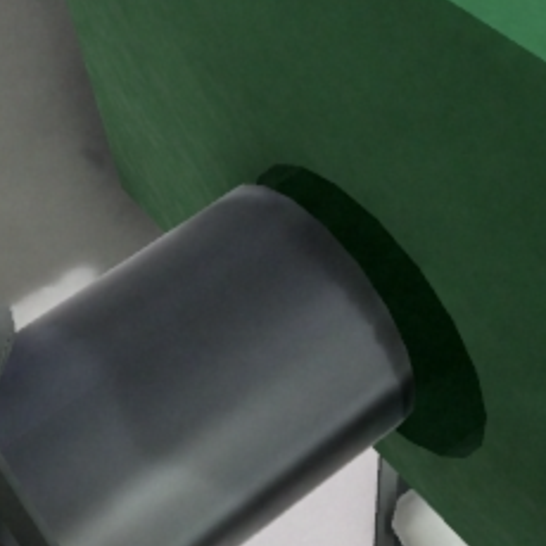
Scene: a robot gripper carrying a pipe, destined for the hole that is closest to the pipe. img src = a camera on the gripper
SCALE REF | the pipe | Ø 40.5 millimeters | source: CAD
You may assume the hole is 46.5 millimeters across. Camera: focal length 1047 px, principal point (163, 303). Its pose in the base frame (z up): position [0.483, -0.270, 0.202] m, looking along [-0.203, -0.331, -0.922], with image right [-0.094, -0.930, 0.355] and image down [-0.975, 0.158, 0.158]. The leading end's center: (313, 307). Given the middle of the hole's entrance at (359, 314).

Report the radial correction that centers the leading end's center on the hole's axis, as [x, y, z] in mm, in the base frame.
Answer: [-0.3, -0.1, 9.9]

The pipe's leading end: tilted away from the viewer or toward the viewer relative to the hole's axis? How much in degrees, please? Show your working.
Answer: If it were straight, the pipe would be seen about 71° from end-on
It's seen about 68° from end-on
Its back end leans 71 - 68 = 3° toward the viewer, so its leading end points away from the viewer
Answer: away, 3°

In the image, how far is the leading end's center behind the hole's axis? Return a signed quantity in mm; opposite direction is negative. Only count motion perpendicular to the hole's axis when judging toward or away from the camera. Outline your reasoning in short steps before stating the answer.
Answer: Leading end at (313, 307), hole at (359, 314)
Gap along the axis ≈ 1.6 mm
Pushed straight in, it lands at (322, 300)
Its miss has a component of 22.6 px away from the viewer
Scale that way ≈ 2.54 px/mm
Offset = 22.6 / 2.54 = 8.9 mm
Answer: 8.9

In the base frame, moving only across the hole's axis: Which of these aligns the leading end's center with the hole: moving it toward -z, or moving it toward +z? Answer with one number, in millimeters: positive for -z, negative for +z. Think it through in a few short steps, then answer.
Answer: Move toward the bottom of the picture ≈ 4.4 mm, along [-0.83, -0.36, 0.42]
Move away from the viewer ≈ -8.9 mm, along [-0.38, -0.17, -0.91]
z: 4.4 × 0.42 + -8.9 × -0.91 = 9.9 mm
Answer: -9.9

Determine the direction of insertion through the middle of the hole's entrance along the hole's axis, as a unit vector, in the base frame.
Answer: [0.40, -0.92, 0.00]
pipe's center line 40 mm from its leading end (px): (85, 468)
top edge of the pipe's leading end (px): (230, 192)
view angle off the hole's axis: 69°
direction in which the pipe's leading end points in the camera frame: [0.80, -0.54, 0.26]
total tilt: 3°
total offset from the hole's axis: 9.9 mm
